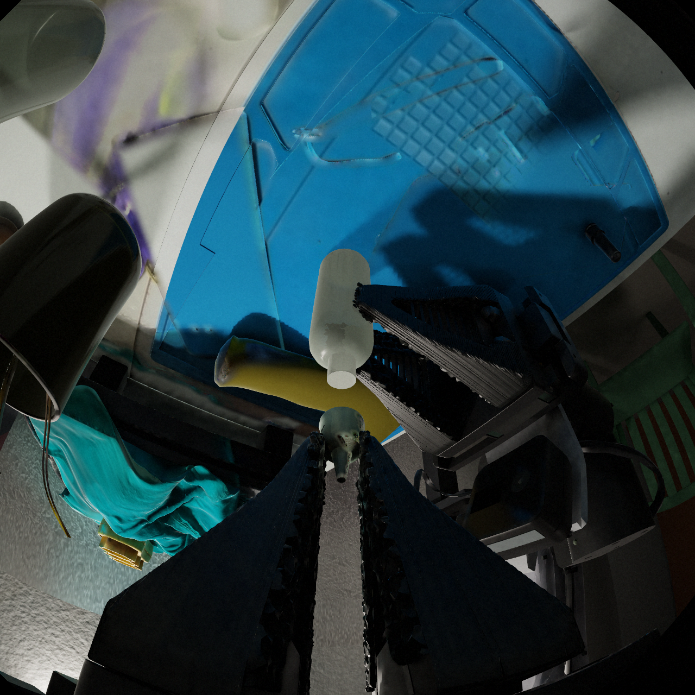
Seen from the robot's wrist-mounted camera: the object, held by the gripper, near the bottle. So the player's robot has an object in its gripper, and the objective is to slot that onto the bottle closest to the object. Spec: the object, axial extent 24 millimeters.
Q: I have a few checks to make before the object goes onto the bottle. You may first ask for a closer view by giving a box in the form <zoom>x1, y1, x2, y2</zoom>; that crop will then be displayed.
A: <zoom>190, 320, 420, 550</zoom>
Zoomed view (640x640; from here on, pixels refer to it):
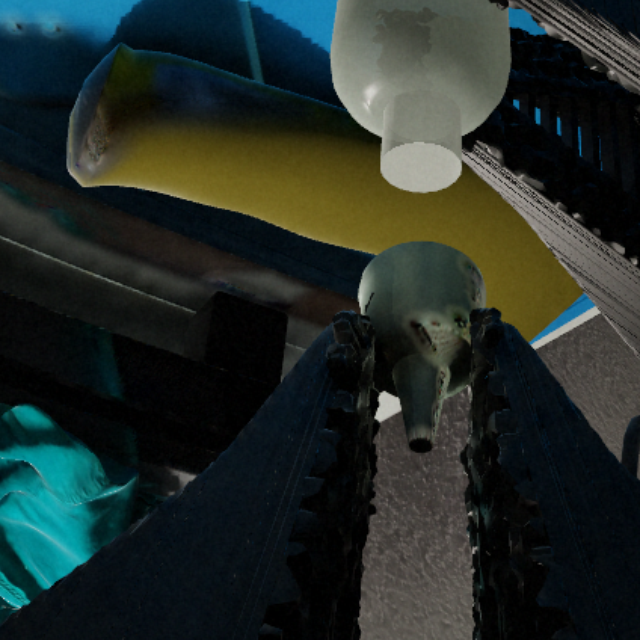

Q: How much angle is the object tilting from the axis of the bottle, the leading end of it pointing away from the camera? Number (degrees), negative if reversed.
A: 20

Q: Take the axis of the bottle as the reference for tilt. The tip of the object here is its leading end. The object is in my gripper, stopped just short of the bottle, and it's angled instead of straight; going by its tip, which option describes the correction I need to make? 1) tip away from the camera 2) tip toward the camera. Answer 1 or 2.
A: 2

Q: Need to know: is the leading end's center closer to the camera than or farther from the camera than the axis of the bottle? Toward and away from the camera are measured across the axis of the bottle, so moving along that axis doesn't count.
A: closer

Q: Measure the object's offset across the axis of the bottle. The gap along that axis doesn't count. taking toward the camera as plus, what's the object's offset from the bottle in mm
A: +3 mm

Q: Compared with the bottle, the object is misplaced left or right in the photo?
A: Right

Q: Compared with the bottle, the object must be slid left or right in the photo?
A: Left

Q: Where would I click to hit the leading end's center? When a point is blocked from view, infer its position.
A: [422, 290]

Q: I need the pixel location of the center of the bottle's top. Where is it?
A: [420, 168]

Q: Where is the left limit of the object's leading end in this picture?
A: [358, 288]

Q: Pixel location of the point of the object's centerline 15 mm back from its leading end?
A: [420, 381]

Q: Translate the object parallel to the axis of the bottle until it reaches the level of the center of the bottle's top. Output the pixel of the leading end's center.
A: [426, 156]

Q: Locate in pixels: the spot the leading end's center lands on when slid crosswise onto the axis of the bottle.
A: [416, 301]
